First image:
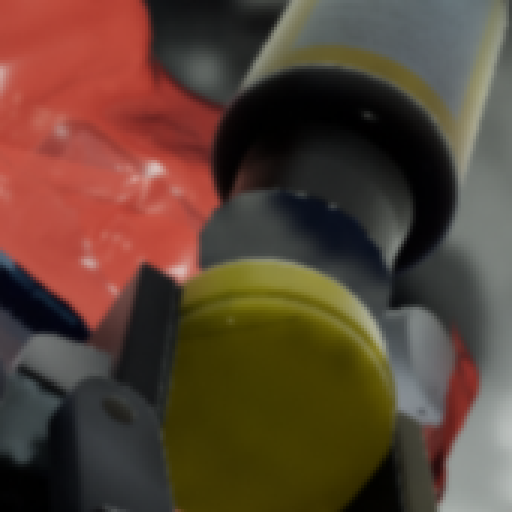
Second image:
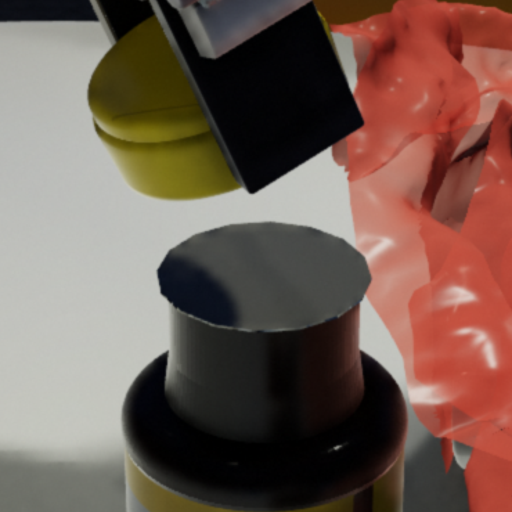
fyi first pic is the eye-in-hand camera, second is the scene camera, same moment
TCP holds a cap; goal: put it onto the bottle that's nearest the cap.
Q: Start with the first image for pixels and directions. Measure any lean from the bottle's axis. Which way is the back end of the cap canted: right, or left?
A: It's canted right.
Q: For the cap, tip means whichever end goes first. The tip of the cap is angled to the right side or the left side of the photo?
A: It is angled to the left side.
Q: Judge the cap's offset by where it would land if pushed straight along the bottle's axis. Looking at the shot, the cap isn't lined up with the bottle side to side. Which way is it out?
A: Right
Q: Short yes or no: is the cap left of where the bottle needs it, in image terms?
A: No
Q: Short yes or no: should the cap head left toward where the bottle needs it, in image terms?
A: Yes
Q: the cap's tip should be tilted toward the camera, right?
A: yes
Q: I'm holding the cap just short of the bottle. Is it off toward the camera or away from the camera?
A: It's off toward the camera.
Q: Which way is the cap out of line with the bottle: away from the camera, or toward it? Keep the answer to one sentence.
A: It is out of line toward the camera.
